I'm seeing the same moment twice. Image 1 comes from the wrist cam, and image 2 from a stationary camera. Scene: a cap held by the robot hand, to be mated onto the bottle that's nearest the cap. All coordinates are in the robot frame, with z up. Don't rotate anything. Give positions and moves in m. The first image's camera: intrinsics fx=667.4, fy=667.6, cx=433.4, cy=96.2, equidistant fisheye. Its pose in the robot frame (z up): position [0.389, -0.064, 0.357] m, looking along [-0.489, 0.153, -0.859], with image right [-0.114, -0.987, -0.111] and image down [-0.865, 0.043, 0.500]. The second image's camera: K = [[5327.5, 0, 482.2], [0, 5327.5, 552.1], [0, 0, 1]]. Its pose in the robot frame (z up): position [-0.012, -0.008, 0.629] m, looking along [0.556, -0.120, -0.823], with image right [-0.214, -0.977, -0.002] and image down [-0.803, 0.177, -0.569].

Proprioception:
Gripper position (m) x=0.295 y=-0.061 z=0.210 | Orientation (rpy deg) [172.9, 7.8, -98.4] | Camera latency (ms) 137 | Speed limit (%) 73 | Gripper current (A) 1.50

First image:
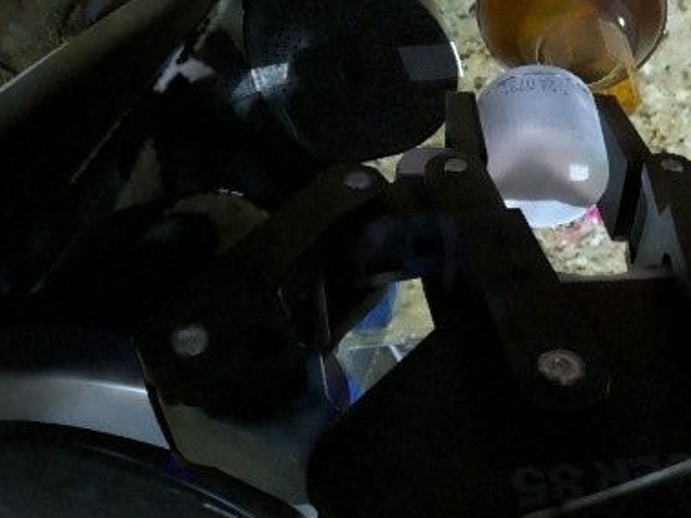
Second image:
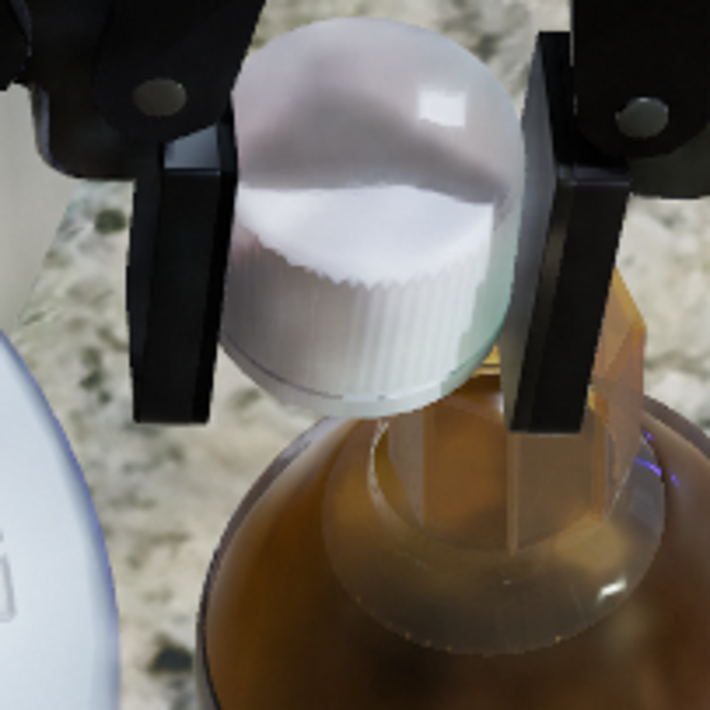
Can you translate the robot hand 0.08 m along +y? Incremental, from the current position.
x=0.000 y=0.080 z=0.000
